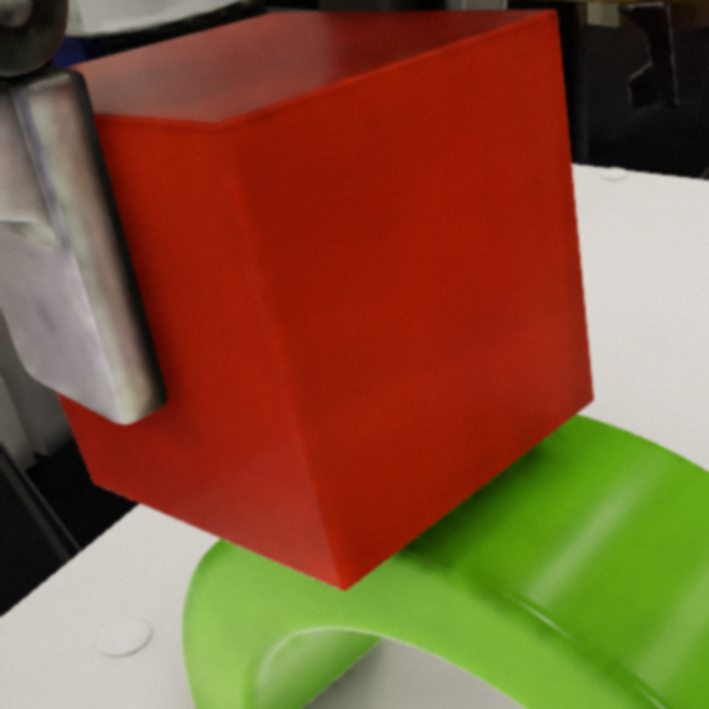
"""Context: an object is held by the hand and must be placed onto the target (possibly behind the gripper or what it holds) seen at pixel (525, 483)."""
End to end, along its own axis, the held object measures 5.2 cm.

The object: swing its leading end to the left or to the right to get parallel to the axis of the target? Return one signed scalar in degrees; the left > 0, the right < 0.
4
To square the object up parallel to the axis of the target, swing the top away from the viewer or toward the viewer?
toward
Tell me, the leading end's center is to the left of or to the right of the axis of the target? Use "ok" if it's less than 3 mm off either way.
left
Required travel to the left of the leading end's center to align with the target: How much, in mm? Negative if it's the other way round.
-23.8
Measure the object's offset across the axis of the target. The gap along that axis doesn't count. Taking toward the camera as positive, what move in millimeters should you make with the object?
8.3 mm
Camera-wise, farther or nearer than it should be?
Farther
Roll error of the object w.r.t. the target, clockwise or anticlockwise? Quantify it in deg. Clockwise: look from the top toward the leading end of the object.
clockwise, 1 degree
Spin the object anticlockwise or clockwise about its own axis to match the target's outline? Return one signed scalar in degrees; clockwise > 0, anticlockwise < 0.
-1
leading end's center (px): (348, 442)
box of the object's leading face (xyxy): [92, 341, 597, 594]
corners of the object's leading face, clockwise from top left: (92, 485), (350, 341), (597, 400), (345, 594)
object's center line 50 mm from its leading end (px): (259, 66)
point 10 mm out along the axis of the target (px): (522, 422)
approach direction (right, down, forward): [0.04, 0.80, 0.60]
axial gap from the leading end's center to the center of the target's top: 4.4 mm
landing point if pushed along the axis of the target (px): (352, 468)
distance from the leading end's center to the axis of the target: 25.3 mm
